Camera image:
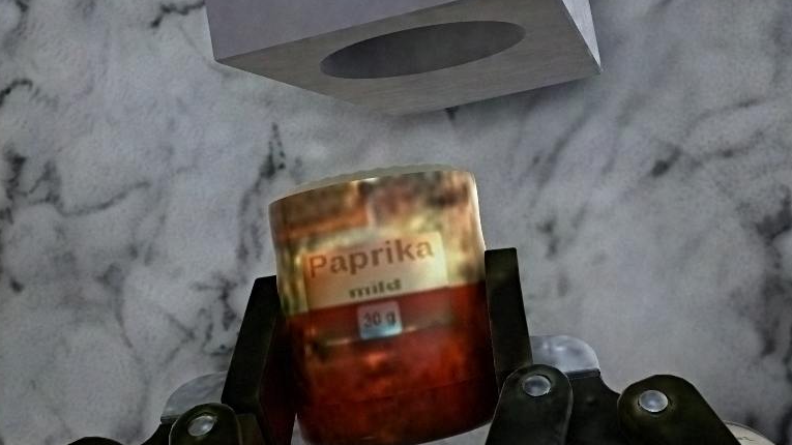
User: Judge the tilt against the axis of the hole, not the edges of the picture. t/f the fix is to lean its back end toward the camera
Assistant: false

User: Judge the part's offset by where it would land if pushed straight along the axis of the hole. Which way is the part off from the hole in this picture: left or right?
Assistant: left
